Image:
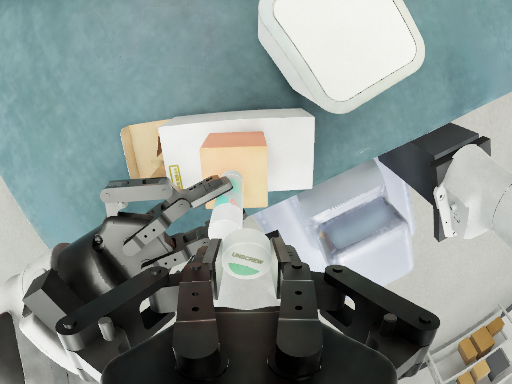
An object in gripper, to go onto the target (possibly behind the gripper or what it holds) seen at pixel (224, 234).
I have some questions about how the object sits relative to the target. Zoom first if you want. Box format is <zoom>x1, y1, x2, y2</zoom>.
<zoom>170, 180, 310, 320</zoom>
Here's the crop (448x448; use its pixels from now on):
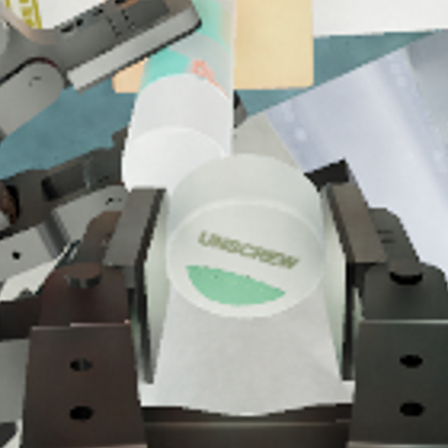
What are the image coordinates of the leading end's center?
[245, 217]
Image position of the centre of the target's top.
[175, 175]
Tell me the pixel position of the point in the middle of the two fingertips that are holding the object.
[245, 245]
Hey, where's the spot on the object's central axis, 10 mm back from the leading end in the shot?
[245, 250]
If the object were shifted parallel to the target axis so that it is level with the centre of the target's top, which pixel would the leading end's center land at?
[245, 166]
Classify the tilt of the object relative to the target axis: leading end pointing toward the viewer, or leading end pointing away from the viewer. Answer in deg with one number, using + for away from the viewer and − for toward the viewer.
-1
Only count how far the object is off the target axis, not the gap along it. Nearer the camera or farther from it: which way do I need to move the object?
Farther from it.
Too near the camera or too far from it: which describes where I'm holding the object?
Too near the camera.
